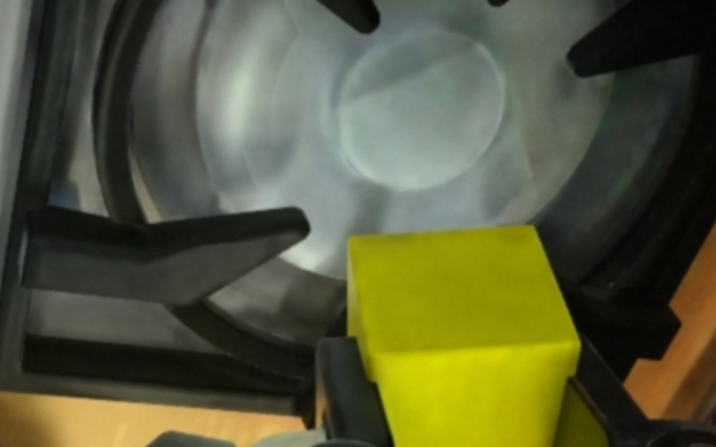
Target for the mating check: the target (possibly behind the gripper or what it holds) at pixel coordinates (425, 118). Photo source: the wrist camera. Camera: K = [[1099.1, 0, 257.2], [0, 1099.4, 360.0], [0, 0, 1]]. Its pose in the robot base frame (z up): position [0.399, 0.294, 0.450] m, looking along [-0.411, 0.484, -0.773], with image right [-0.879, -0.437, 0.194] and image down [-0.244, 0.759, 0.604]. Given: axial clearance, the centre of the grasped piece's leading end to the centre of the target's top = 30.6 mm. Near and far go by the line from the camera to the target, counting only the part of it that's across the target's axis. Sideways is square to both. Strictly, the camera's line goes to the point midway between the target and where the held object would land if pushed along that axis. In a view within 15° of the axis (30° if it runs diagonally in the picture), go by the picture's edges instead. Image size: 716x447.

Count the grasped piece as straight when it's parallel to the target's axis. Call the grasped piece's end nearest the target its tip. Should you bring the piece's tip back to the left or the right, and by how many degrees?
The left, 9°
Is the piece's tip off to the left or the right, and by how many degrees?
The right, 9°
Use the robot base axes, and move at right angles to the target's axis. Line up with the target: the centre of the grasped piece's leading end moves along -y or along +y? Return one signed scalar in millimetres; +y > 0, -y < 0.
-18.8
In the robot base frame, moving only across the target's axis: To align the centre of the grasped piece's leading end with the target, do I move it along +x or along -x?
+x
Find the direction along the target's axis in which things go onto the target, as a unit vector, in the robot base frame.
[0.00, 0.00, -1.00]
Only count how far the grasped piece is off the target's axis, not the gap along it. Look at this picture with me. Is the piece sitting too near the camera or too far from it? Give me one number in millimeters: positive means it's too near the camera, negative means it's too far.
-11.6 mm
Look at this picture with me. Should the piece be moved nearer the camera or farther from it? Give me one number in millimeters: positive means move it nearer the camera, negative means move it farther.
+11.6 mm
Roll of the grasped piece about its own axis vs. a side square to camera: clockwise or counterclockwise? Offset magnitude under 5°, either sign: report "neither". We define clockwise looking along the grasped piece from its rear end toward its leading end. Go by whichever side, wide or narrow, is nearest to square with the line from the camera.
clockwise
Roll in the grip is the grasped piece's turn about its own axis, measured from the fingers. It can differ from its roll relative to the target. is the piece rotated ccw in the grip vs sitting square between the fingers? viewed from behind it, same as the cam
yes
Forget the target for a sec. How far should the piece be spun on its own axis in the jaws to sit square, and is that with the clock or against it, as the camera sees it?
2 degrees with the clock
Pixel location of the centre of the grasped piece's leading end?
(435, 302)
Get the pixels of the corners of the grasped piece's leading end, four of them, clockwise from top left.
(347, 234), (534, 222), (515, 363), (346, 374)
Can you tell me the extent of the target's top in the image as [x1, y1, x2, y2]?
[345, 37, 504, 192]
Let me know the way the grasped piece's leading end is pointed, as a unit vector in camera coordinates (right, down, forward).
[-0.04, -0.66, 0.75]
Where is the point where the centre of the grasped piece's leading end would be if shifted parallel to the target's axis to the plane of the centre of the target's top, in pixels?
(383, 209)
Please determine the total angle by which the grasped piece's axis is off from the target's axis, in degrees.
10
